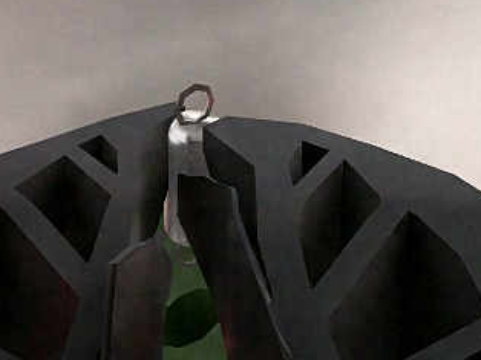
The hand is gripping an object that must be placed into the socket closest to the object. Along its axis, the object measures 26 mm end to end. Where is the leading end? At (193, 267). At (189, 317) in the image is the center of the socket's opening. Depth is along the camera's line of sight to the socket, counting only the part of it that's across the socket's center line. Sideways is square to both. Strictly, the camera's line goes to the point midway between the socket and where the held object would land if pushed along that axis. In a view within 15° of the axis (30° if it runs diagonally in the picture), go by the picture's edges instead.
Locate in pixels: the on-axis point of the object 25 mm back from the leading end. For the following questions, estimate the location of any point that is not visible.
(194, 93)

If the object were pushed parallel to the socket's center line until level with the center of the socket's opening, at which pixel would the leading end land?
(206, 290)

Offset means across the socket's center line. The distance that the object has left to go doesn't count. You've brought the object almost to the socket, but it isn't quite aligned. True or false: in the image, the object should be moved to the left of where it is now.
True

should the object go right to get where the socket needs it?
no

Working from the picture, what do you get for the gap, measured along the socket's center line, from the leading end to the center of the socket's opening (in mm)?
4.0 mm

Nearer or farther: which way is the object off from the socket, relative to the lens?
Farther

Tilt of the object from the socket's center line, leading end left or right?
left

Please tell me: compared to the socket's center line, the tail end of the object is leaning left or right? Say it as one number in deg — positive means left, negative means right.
-24.1

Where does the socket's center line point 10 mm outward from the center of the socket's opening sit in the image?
(156, 257)

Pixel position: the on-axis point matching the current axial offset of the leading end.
(176, 293)
